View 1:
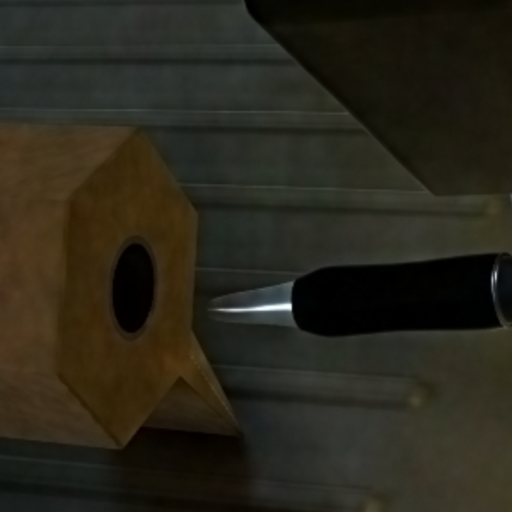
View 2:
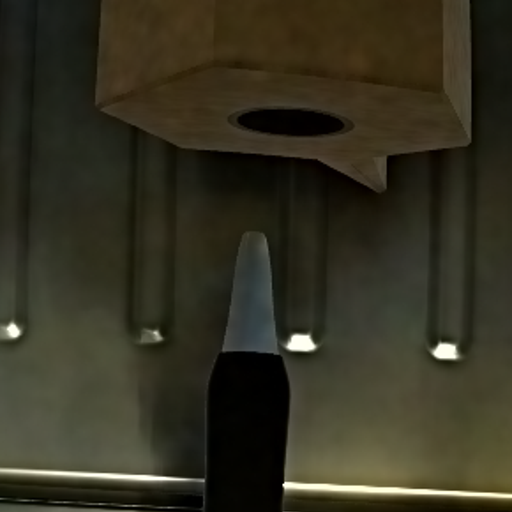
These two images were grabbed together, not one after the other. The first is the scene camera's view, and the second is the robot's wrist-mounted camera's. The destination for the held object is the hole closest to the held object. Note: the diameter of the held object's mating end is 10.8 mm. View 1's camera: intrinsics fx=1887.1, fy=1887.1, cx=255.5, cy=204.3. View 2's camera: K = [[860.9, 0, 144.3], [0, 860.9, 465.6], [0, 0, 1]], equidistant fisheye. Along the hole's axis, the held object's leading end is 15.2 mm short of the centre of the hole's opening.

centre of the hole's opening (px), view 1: (133, 288)
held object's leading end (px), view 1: (210, 309)
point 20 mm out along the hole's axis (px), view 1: (248, 295)
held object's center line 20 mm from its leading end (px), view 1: (327, 302)
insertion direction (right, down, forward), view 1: [-0.91, -0.04, 0.41]
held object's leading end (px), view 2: (254, 233)
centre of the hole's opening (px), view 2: (290, 123)
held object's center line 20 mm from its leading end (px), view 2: (248, 386)
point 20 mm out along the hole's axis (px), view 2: (284, 271)
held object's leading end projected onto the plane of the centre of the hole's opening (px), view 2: (258, 120)
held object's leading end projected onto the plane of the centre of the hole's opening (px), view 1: (122, 303)
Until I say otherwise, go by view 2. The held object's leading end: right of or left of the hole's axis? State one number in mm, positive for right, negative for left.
-4.2
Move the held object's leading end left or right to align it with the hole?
right
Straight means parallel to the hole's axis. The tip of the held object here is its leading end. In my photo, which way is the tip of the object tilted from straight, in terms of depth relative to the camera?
Away from the camera
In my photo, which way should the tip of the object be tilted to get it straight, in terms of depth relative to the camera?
Toward the camera
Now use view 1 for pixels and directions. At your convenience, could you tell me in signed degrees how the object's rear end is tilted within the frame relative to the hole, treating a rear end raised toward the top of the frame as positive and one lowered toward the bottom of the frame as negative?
+7°
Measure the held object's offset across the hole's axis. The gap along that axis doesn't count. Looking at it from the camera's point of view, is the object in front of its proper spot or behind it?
front
